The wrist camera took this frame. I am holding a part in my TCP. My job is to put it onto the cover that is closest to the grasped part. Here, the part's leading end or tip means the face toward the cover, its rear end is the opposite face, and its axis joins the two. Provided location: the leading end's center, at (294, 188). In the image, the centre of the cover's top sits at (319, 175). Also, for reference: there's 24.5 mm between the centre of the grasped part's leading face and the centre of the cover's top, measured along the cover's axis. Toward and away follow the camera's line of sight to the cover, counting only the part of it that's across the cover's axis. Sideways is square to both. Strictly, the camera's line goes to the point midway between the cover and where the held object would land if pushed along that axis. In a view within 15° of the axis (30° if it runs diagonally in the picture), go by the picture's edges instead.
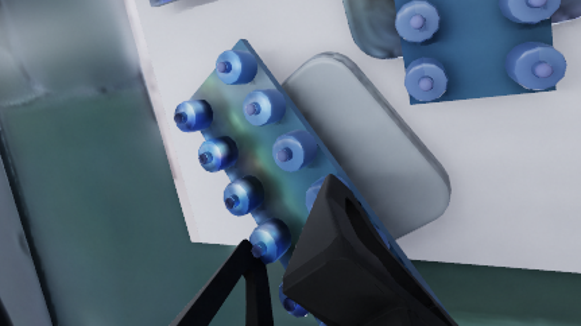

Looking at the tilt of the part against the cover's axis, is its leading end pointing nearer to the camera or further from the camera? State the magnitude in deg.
Further, 4.6°
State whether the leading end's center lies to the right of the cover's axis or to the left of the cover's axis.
Left
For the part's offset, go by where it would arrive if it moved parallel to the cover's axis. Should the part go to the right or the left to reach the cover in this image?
The right
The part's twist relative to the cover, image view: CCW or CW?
CCW
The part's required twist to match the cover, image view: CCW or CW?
CW
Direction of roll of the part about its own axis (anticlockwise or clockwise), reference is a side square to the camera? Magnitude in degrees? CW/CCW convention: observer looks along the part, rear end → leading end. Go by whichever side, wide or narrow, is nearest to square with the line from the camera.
Anticlockwise, 3.7°
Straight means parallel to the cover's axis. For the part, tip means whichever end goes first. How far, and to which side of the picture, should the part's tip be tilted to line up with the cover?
12.9° to the left
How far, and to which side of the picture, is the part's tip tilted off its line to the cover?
12.9° to the right
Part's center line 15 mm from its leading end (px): (280, 197)
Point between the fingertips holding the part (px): (293, 215)
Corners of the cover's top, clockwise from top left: (207, 151), (327, 43), (465, 206), (313, 282)
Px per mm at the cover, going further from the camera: 1.4
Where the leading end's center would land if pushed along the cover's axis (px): (308, 167)
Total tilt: 13.7°
